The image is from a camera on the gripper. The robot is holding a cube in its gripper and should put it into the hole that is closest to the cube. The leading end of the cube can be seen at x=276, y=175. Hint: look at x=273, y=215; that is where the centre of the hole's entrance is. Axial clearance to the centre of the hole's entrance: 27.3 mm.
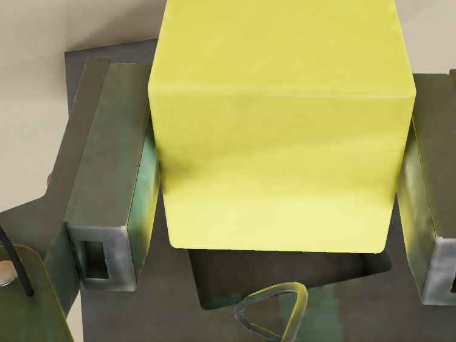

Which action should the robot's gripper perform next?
Turn the cube 16° counterclockwise, as seen from its rear end. Shift the cube 10 mm to the far side. Then guide it straight in.
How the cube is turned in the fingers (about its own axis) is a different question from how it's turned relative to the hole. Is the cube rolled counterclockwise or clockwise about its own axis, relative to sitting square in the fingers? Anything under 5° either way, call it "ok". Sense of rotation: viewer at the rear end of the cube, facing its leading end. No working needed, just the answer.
ok
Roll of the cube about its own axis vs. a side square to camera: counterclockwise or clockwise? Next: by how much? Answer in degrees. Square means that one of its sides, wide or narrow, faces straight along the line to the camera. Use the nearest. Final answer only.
counterclockwise, 1°
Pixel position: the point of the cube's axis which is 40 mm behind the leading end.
x=279, y=50
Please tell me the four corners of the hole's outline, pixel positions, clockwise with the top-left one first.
x=170, y=169, x=330, y=140, x=394, y=269, x=201, y=312
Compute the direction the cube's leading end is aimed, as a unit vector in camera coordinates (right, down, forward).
[0.02, 0.75, 0.66]
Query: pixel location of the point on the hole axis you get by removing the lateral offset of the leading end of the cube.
x=275, y=148
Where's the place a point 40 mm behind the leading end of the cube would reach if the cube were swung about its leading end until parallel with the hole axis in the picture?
x=278, y=47
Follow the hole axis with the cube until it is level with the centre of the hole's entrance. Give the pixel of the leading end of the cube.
x=275, y=243
